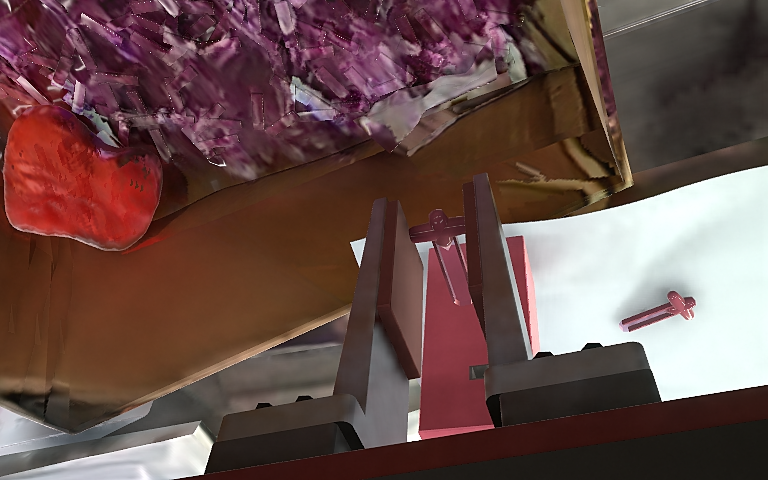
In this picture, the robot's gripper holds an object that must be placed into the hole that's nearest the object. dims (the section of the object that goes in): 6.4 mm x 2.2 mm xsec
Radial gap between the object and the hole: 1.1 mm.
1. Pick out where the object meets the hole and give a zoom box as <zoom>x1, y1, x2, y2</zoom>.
<zoom>380, 220, 590, 430</zoom>
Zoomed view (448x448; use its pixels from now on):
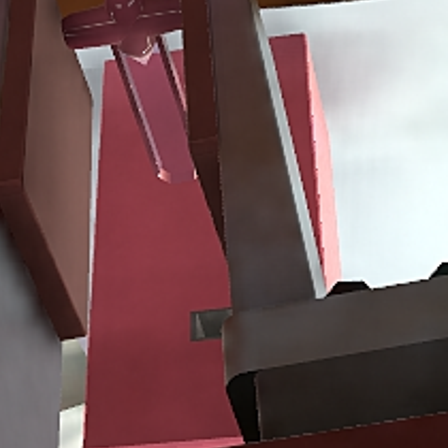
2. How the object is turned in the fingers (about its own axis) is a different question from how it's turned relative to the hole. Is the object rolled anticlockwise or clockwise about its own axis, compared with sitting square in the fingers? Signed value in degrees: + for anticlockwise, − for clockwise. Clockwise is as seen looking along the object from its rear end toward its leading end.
-2
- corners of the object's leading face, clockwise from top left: [162, 175], [203, 168], [203, 178], [161, 185]
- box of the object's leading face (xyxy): [161, 168, 203, 185]
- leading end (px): [182, 177]
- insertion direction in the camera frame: [0.29, 0.71, 0.65]
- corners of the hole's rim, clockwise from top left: [196, 313], [254, 307], [255, 332], [197, 338]
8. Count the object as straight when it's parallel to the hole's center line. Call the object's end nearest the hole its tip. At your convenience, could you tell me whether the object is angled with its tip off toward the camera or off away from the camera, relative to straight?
Toward
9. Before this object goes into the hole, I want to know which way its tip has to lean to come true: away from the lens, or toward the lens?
Away from the lens
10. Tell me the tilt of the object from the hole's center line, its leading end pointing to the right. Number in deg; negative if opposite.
0
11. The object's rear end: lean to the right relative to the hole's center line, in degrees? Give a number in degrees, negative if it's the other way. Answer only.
0
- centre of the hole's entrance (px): [225, 322]
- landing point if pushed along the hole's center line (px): [233, 331]
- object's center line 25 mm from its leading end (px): [131, 23]
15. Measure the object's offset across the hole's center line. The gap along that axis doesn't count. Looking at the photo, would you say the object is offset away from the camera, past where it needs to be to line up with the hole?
No
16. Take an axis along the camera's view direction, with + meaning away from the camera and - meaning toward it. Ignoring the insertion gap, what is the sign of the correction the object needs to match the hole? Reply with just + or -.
+
